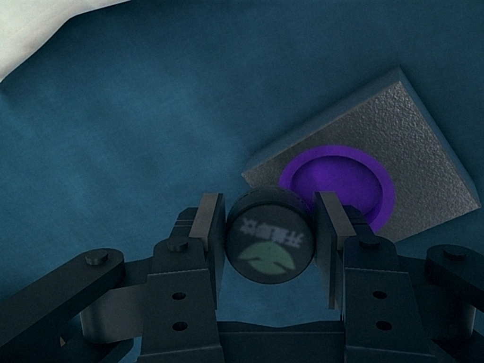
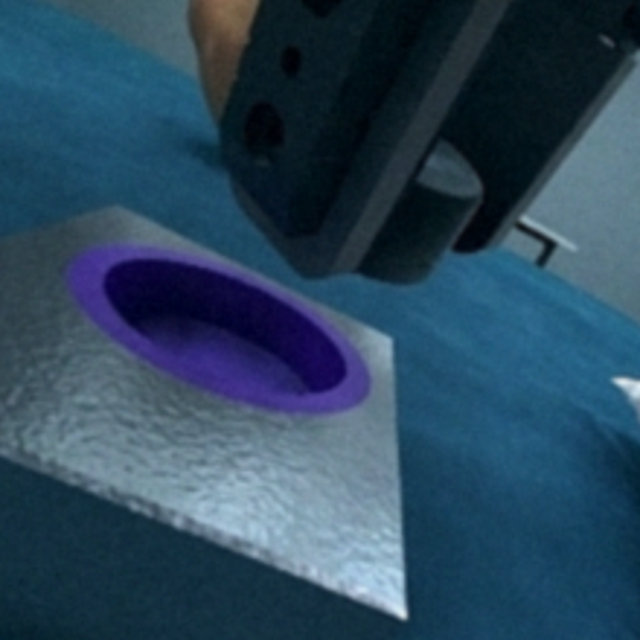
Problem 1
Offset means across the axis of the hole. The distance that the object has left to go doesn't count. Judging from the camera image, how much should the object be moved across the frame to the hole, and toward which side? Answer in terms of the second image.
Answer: 10 mm toward the left

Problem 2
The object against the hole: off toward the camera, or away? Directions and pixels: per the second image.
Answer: away

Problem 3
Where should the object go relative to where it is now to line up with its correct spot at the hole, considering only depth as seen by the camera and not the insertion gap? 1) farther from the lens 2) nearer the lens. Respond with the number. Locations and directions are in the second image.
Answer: 2

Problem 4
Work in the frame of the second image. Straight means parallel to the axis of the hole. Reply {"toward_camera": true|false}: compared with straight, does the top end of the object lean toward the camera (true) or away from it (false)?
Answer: {"toward_camera": true}

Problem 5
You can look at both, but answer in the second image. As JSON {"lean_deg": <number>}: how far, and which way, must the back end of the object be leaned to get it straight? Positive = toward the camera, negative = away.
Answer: {"lean_deg": -17}

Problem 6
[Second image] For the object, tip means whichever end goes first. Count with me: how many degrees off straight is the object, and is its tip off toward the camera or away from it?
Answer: 17 degrees, away from the camera.
